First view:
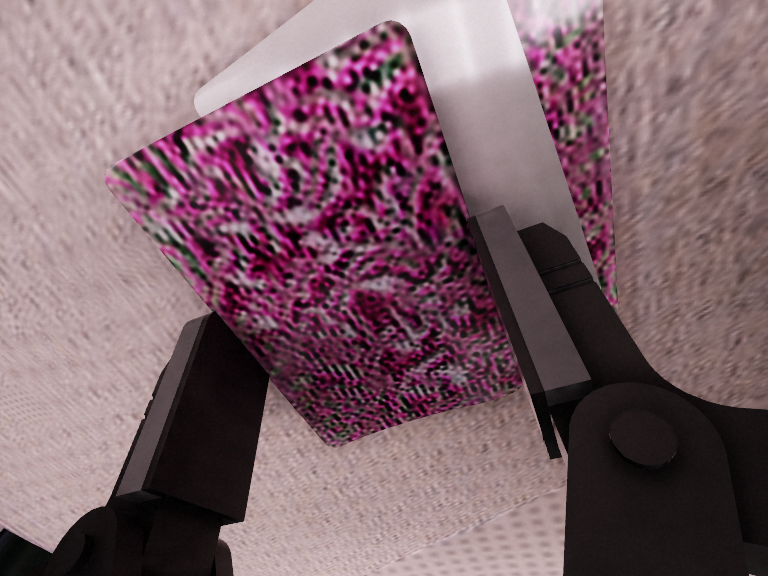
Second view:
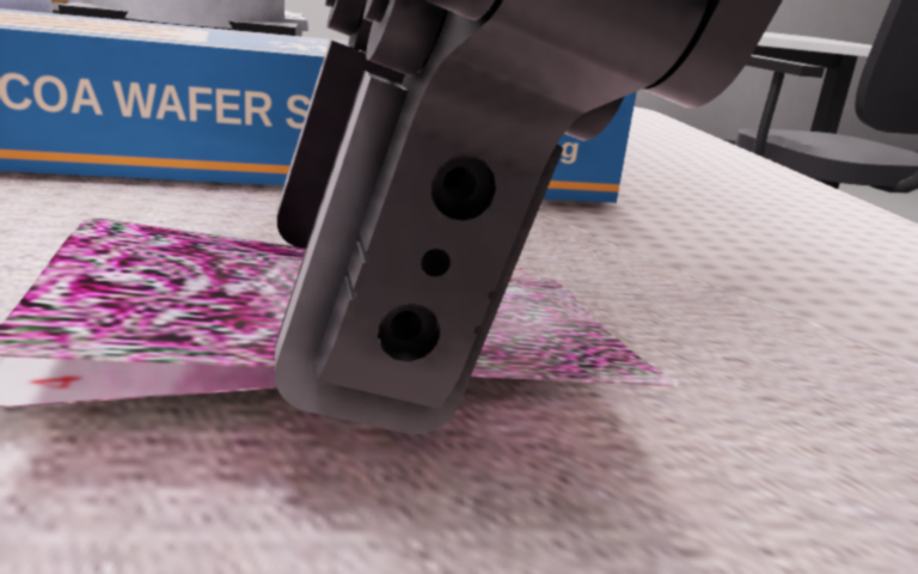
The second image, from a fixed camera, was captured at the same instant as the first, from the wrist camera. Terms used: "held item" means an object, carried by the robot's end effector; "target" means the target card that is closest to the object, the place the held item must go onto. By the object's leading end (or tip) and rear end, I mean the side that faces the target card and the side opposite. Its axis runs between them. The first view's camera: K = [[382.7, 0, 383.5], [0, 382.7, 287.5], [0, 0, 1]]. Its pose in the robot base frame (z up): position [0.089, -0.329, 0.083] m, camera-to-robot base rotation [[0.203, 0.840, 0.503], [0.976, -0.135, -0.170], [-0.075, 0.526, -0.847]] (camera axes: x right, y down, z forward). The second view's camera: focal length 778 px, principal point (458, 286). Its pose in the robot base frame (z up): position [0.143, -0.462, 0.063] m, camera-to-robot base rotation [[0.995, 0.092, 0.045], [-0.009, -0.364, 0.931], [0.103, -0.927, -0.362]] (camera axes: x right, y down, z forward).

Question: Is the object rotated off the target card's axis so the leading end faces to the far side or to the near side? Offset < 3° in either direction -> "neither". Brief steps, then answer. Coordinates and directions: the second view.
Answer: If it were straight, the object would be seen about 67° from end-on
It's seen about 71° from end-on
Its rear end leans 71 - 67 = 4° to the far side, so its leading end points to the near side
Final answer: near side

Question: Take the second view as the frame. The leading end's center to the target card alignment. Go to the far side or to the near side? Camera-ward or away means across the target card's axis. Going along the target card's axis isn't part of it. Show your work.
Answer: The second view: leading end at (347, 307), target card at (292, 307)
The first view: leading end at (356, 299), target card at (424, 223)
Let g be the gap along the axis, d the offset away from the second view's camera, and s the offset to the right in the second view
s ≈ 9.1 mm
In the second view it looks 0.2 mm out along the axis: 0.92 g + 0.4 d - 0.01 s = 0.2
In the first view it looks -15.4 mm across the axis (right is positive): 0.97 d + 0.26 s = -15.4
Solving: g = 8.3 mm, d = -18.3 mm
Final answer: far side

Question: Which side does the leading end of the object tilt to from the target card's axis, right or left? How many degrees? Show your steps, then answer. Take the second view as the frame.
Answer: Leading end at (347, 307)
10 mm back along its center line: (356, 246)
If it were straight, that would be at (350, 247)
The difference has a component of 5.7 px right
At about 6.58 px/mm, that's 5.7 / 6.58 = 0.9 mm
Its rear end leans asin(0.9 / 10) = 5° that way, so its leading end points left
Final answer: left, 5°

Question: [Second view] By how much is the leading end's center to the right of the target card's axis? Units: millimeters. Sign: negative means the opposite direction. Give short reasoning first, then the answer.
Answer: Leading end at (347, 307), target card at (292, 307)
Gap along the axis ≈ 8.3 mm
Pushed straight on, it lands at (344, 354)
Its miss has a component of 54.0 px right
Scale that way ≈ 5.94 px/mm
Offset = 54.0 / 5.94 = 9.1 mm
Final answer: +9.1
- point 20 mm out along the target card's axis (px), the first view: (425, 268)
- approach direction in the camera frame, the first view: [0.07, -0.53, 0.85]
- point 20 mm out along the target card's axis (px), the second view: (295, 200)
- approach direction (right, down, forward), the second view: [-0.10, 0.93, 0.36]
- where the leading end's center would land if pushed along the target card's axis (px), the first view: (361, 280)

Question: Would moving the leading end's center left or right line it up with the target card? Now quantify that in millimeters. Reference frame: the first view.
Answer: right, 12.4 mm

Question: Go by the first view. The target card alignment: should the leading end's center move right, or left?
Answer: right
